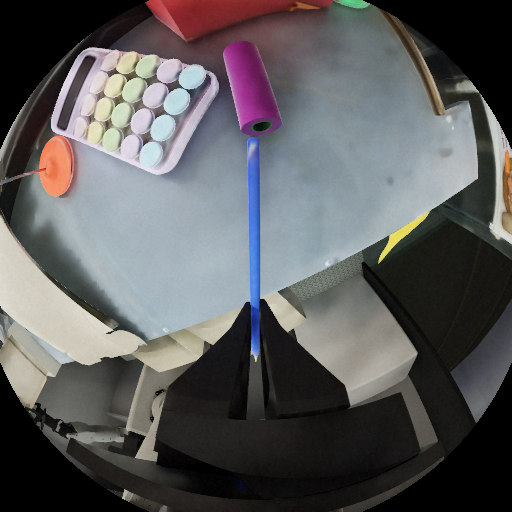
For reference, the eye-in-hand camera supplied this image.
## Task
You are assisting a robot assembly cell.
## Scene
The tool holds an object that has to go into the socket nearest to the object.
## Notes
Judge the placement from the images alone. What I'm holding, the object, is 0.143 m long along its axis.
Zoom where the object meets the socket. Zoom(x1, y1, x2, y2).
zoom(180, 100, 290, 210)
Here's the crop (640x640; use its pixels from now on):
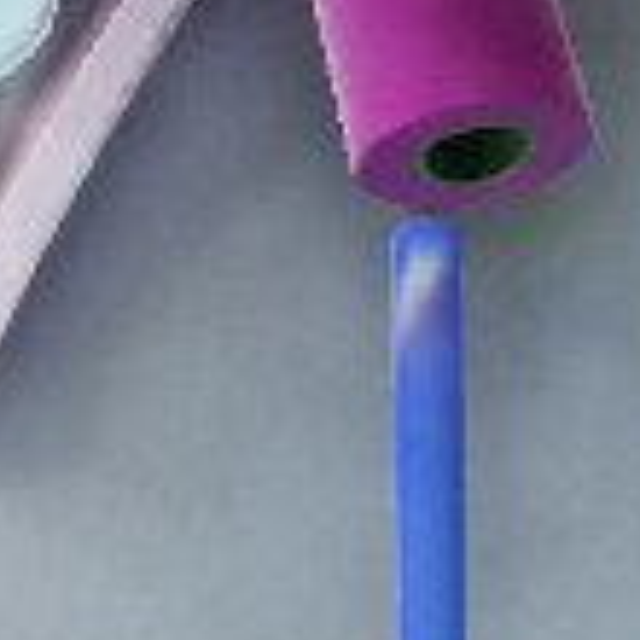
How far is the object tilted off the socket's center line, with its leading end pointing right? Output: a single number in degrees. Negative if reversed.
11.8
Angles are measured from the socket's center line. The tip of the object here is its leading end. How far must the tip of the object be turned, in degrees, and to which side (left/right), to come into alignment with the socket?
11.8 degrees, left
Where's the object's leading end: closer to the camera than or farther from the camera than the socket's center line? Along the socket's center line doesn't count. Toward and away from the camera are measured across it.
closer
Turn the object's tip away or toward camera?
away
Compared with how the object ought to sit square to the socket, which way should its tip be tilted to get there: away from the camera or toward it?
Away from the camera
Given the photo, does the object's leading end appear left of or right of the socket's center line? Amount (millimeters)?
left, 5 mm
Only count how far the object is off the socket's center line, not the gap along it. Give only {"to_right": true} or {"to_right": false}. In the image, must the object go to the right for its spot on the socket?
{"to_right": true}
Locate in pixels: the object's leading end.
x=427, y=217
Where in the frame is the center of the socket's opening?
x=475, y=156
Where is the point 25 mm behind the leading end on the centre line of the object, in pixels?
x=430, y=513
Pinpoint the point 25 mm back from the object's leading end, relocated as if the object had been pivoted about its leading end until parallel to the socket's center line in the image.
x=492, y=504
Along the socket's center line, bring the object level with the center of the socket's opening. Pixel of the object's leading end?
x=411, y=149
